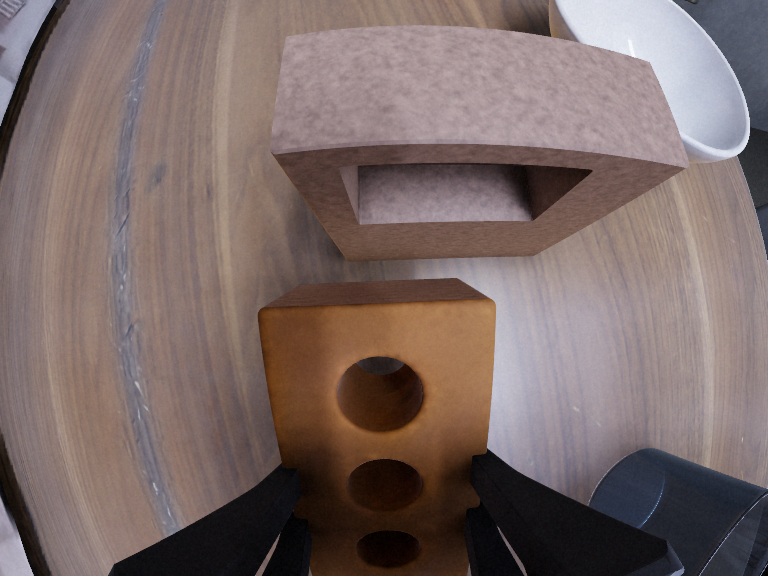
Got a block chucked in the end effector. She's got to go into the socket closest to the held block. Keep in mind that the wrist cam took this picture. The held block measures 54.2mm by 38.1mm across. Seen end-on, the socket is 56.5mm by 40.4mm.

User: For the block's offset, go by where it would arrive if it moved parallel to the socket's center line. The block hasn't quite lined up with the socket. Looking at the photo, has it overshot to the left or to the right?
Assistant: It has overshot to the left.
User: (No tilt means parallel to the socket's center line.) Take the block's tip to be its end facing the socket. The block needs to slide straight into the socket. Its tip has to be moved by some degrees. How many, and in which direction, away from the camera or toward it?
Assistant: 16 degrees, away from the camera.
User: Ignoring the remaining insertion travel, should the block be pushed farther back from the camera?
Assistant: No.
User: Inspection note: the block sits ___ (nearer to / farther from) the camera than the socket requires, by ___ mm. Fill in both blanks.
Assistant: Farther from, 7.5 mm
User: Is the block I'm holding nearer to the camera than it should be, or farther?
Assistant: It's farther than it should be.
